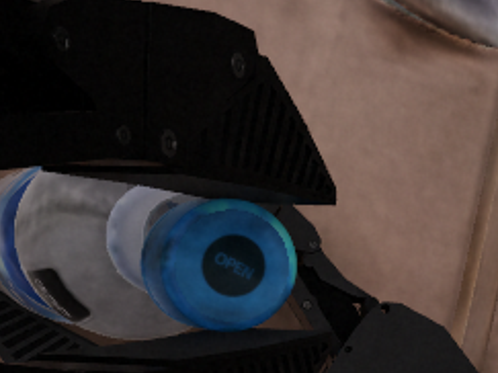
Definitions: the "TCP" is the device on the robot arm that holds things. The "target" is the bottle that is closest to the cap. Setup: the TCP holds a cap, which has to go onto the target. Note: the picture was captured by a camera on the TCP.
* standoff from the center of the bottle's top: 31 mm
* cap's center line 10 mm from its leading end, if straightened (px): (224, 264)
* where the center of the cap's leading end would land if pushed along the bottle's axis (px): (171, 262)
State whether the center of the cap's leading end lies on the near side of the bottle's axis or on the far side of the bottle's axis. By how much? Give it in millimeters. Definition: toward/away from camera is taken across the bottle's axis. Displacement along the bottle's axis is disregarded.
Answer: 5 mm to the near side
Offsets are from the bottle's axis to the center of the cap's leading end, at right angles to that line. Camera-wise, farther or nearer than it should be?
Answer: Nearer
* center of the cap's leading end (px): (209, 263)
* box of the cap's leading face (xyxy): [139, 199, 273, 327]
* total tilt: 1°
